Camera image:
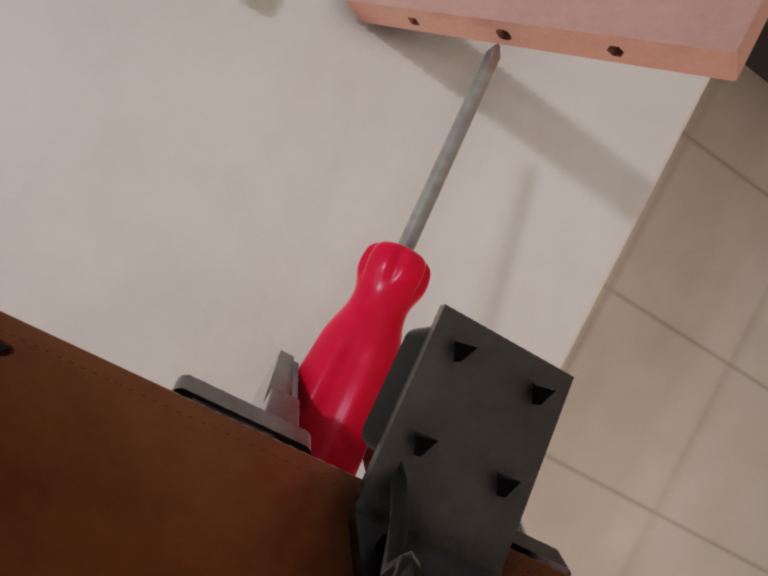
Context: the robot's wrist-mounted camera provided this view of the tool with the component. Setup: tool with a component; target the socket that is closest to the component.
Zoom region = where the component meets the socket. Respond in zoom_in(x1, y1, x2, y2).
zoom_in(430, 0, 560, 130)
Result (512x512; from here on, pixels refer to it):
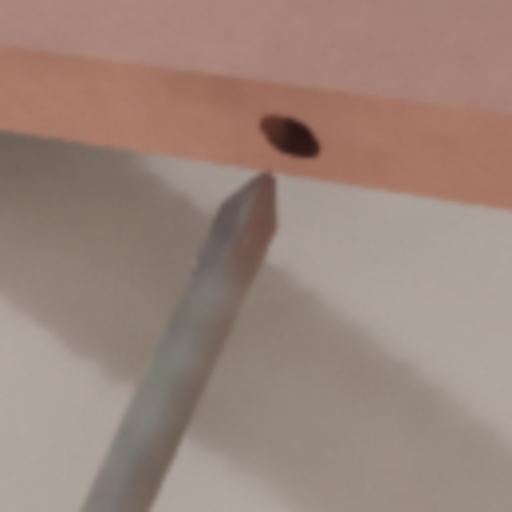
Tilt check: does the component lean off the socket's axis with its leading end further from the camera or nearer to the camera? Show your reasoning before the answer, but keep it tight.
If it were straight, the component would be seen about 63° from end-on
It's seen about 48° from end-on
Its back end leans 63 - 48 = 15° nearer to the camera, so its leading end points further from the camera
Answer: Further
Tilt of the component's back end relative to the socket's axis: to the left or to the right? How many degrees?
3 deg right
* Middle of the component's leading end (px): (267, 176)
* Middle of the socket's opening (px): (289, 136)
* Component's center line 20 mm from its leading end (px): (193, 337)
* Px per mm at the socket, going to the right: 10.4
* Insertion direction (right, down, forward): [0.47, -0.88, 0.05]
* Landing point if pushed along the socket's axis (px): (293, 126)
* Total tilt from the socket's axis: 15 deg
